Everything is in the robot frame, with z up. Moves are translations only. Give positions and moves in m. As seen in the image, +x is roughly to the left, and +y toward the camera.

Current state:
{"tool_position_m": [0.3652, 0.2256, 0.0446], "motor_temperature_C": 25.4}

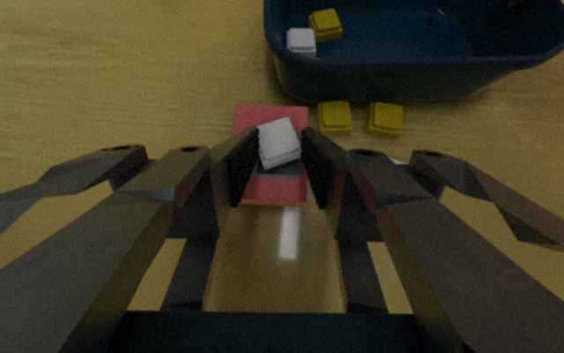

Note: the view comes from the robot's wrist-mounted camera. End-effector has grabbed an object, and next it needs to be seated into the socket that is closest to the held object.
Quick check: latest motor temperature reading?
25.4 C
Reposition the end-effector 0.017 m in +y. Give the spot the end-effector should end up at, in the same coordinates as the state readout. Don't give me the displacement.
[0.3652, 0.2426, 0.0446]
